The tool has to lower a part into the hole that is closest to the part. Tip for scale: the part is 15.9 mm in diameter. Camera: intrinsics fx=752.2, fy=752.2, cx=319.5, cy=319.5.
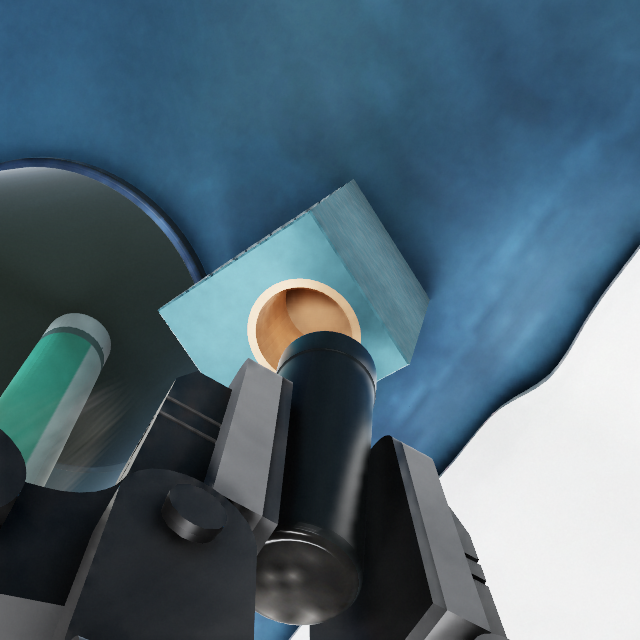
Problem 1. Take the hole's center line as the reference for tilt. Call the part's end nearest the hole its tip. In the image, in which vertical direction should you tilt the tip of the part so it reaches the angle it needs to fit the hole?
Down
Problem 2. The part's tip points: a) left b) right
a
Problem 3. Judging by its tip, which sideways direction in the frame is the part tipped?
Left
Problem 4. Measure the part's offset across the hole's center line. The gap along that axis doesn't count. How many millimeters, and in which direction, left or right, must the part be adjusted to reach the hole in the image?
7.9 mm, left
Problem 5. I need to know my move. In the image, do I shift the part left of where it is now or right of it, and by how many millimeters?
Left of it, 7.9 mm
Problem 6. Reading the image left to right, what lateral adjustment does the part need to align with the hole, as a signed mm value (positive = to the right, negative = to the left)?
-7.9 mm
